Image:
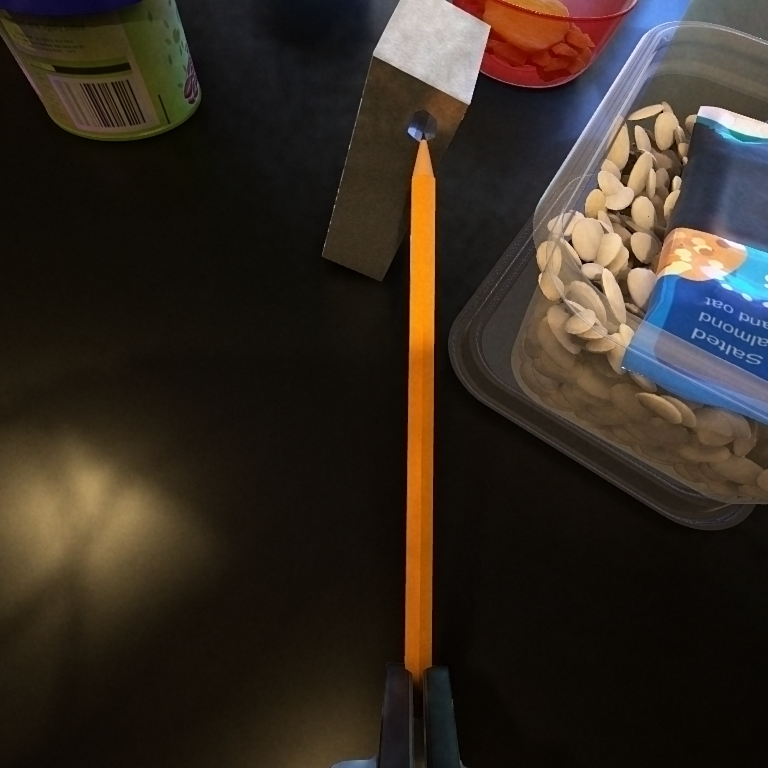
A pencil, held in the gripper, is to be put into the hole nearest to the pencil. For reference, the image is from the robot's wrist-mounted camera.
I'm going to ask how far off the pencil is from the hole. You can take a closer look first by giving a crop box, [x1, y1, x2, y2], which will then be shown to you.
[360, 90, 540, 270]
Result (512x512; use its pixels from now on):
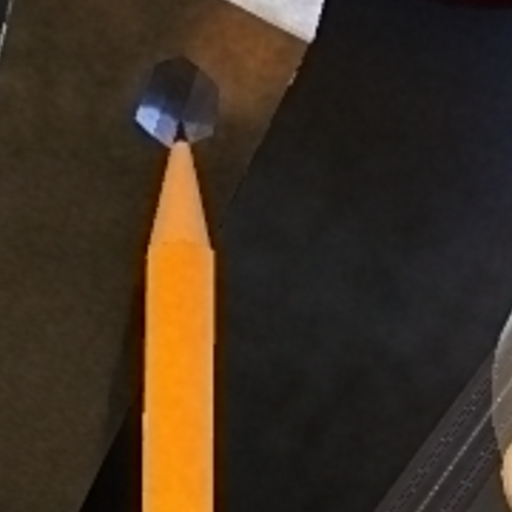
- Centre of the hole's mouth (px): (176, 103)
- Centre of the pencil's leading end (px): (180, 121)
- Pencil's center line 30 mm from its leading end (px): (178, 387)
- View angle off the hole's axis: 31°
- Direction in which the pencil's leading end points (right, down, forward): [0.02, -0.99, 0.10]
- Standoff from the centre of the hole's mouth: 3 mm
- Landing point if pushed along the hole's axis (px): (186, 106)
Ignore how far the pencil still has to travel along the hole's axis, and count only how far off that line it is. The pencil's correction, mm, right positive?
-1 mm
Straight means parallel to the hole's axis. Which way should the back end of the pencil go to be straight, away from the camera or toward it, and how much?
Toward the camera, 18 degrees.
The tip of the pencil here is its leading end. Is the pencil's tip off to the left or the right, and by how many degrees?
The left, 17°
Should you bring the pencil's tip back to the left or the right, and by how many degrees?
The right, 17°
